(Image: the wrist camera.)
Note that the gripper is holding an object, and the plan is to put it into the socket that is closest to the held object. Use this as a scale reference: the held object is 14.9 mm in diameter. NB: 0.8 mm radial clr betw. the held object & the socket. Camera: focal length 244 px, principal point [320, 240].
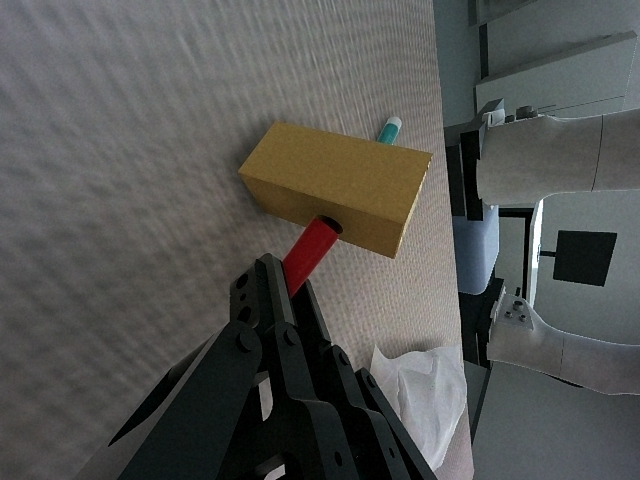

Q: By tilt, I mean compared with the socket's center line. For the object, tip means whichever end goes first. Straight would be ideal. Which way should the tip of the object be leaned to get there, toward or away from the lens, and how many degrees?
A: Away from the lens, 14°
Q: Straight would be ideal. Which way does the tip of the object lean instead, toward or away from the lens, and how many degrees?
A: Toward the lens, 14°
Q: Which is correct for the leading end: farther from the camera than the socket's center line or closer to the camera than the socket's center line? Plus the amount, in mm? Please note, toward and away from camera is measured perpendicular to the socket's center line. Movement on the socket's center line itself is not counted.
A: closer, 7.4 mm
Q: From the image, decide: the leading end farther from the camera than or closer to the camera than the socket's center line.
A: closer
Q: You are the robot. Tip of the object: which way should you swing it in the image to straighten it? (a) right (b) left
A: b
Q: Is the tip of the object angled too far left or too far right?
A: Too far right
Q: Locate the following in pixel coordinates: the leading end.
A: [326, 227]
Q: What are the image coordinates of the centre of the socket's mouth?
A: [328, 224]
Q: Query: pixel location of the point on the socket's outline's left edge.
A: [313, 217]
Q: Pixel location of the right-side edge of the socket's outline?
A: [342, 232]
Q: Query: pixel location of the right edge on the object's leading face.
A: [338, 237]
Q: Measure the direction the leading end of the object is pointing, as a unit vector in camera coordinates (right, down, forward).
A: [0.59, -0.80, 0.11]
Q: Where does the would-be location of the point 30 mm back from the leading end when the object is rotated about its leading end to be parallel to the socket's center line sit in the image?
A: [295, 284]
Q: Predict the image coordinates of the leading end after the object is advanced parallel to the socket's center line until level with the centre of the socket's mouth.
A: [330, 218]
